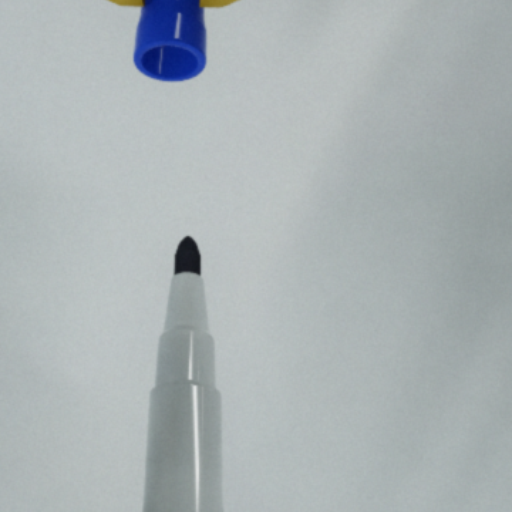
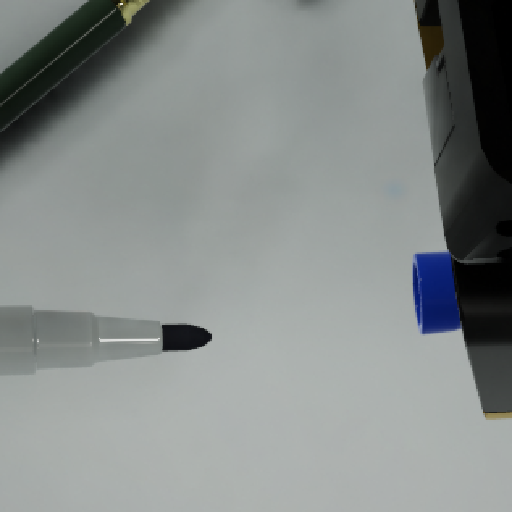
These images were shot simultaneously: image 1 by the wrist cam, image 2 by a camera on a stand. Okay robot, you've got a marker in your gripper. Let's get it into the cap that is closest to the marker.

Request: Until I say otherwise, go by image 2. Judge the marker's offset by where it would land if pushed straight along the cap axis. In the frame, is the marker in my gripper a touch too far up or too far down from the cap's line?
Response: down
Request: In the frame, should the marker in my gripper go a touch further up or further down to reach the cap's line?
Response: up
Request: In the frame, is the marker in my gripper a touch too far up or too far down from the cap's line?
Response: down
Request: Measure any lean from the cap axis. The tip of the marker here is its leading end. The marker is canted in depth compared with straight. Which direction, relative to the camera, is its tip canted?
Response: Away from the camera
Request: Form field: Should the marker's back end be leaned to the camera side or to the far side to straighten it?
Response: The back end should be leaned 15° to the far side.
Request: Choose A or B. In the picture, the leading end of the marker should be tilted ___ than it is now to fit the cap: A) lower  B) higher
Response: B
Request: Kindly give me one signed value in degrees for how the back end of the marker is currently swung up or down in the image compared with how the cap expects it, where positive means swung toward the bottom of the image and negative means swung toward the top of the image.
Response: -4°
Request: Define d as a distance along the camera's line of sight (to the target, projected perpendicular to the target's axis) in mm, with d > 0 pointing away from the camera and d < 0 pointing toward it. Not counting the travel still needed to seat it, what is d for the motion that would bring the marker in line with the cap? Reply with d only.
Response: 4.2
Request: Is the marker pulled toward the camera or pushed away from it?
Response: pulled
